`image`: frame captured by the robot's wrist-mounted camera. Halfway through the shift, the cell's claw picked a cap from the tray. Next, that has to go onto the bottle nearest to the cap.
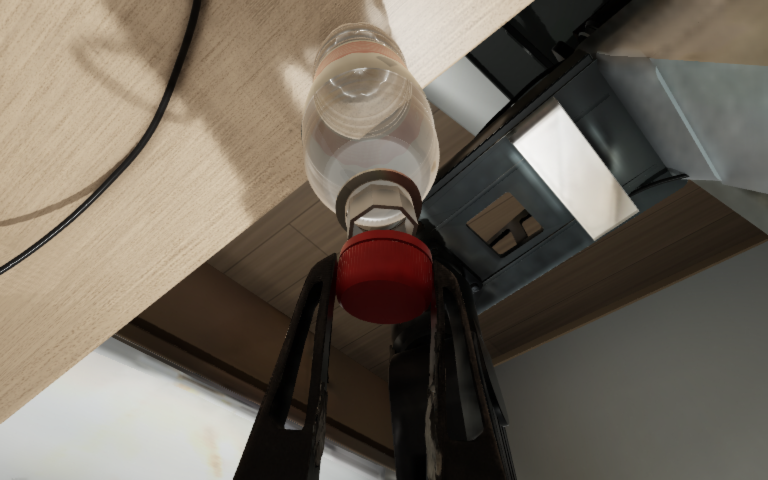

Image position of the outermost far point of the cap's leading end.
(390, 285)

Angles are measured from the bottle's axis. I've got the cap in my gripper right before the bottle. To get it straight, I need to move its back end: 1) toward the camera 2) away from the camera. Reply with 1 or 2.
1

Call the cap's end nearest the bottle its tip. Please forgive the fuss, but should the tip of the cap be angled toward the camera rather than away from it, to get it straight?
No

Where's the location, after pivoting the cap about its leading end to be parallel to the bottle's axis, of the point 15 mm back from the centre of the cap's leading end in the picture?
(390, 291)

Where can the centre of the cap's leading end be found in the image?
(385, 259)

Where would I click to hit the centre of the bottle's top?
(382, 233)

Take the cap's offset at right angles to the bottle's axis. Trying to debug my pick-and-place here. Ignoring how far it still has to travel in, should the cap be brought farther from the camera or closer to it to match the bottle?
Closer

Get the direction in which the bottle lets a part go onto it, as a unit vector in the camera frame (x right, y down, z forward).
[-0.09, -0.62, 0.78]

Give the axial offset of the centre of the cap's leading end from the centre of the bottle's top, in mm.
11.8 mm

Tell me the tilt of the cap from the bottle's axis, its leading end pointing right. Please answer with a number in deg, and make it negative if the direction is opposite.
9

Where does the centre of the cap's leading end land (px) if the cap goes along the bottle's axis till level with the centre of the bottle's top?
(382, 237)

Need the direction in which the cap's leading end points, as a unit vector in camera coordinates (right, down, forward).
[0.06, -0.77, 0.63]
